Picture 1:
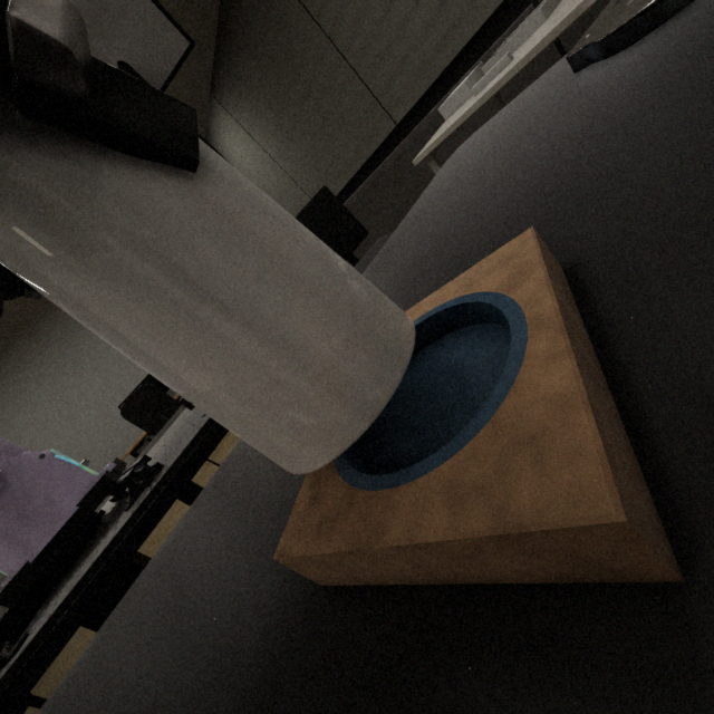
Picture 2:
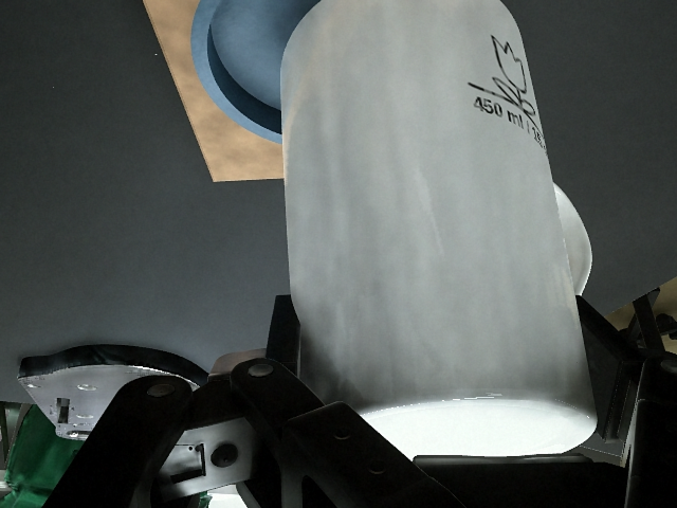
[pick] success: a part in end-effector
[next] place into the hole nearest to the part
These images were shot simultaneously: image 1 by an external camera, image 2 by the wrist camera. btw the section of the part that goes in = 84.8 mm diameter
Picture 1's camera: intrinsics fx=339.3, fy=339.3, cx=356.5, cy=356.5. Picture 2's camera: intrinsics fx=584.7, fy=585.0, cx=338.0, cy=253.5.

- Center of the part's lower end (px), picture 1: (344,387)
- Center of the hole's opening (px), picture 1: (412,379)
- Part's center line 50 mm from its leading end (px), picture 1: (252,315)
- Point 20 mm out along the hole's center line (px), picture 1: (380,349)
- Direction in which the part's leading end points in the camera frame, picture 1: [0.72, 0.60, 0.33]
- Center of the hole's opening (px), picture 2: (324,62)
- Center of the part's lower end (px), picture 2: (400,79)
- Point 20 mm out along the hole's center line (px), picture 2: (325,100)
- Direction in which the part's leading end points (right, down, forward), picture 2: [-0.03, -0.84, 0.54]
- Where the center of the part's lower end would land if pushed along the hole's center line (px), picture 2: (397,51)
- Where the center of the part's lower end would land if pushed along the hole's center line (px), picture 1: (367,406)

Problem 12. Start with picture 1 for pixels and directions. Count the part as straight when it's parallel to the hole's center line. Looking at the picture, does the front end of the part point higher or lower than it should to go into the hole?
higher

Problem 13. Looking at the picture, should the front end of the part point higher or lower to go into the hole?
lower

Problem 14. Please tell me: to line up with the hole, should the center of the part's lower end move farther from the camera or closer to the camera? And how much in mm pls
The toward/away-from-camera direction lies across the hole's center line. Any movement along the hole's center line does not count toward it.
Closer, 15.9 mm

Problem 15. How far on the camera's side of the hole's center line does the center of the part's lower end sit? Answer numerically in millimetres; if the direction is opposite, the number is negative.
-15.9

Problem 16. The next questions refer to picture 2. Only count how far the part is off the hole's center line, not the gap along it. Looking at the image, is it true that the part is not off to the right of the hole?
No

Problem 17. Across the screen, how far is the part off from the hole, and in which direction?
27.0 mm to the right
